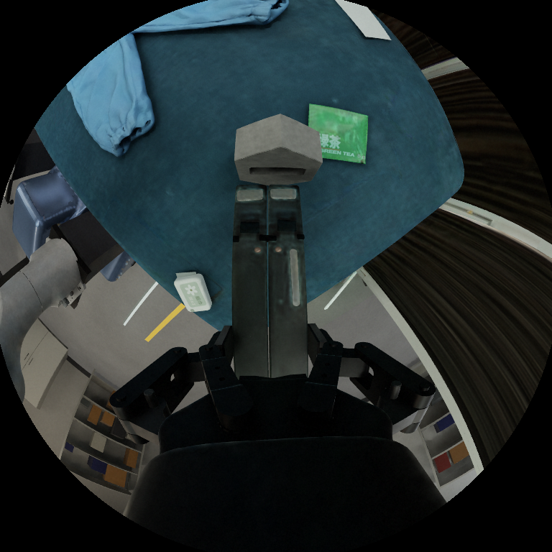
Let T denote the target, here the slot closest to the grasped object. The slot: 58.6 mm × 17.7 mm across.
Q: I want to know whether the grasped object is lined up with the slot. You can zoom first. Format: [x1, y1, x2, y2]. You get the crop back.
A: [110, 140, 450, 480]
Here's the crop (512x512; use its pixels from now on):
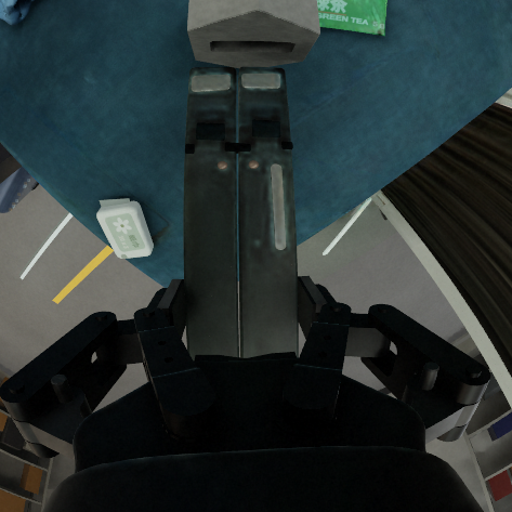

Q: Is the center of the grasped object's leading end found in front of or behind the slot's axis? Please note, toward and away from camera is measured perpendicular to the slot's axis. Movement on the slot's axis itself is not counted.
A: in front

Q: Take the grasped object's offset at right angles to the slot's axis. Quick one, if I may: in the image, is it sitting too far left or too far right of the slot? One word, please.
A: left

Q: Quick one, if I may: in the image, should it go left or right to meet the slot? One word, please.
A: right

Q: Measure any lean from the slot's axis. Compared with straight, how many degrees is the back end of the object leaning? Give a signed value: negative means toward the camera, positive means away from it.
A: -13.8°

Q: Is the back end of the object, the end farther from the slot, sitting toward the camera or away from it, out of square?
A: Toward the camera
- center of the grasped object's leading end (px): (237, 72)
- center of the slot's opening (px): (252, 46)
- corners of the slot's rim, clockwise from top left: (209, 41), (296, 42), (291, 53), (210, 51)
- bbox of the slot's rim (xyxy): [209, 41, 296, 53]
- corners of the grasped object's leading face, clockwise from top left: (190, 66), (284, 66), (280, 79), (193, 79)
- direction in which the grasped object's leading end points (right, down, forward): [-0.01, -0.99, 0.16]
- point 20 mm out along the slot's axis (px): (252, 72)
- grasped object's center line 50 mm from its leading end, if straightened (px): (238, 151)
